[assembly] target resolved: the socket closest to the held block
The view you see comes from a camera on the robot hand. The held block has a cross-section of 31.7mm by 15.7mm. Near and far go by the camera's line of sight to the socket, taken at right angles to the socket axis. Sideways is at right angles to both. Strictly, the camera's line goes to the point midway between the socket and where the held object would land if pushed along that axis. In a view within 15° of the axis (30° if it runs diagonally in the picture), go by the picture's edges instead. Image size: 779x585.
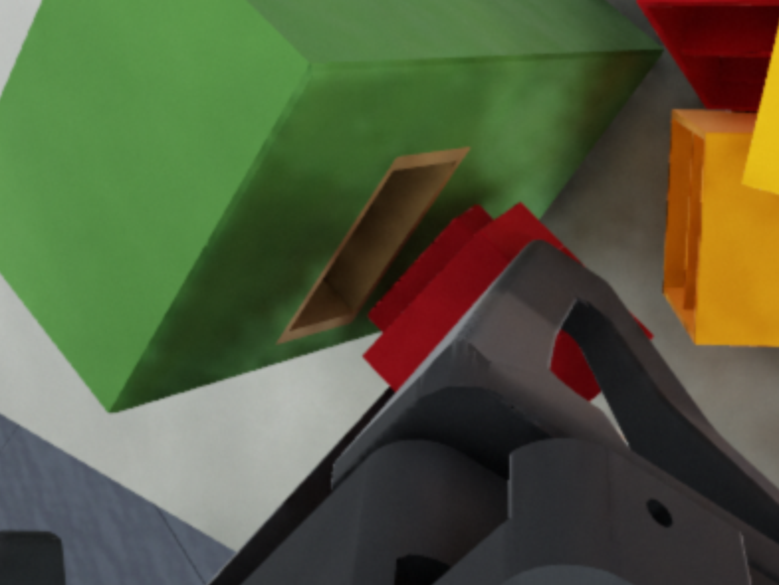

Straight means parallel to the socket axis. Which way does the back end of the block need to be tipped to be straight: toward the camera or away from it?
The back end needs to be tipped toward the camera.

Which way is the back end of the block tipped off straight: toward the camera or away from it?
The back end is tipped away from the camera.

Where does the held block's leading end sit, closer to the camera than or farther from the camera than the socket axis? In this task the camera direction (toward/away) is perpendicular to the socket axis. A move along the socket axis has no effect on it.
Farther

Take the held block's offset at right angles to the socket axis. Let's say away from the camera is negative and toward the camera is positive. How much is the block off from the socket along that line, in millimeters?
-10.9 mm

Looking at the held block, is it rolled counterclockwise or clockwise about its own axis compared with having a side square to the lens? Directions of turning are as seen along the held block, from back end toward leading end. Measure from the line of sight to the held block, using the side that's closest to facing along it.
Counterclockwise

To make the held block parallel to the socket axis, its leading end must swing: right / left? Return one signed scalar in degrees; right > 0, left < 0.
0

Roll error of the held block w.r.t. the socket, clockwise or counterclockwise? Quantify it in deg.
2° counterclockwise

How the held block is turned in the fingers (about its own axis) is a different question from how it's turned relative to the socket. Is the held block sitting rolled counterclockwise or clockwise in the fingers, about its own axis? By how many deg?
4° counterclockwise
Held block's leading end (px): x=420, y=259
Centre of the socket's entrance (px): x=372, y=246
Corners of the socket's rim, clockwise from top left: x=393, y=170, x=457, y=160, x=354, y=312, x=288, y=331
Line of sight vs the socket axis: 68°
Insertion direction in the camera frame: [-0.62, -0.67, 0.40]
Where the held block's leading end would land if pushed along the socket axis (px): x=408, y=247
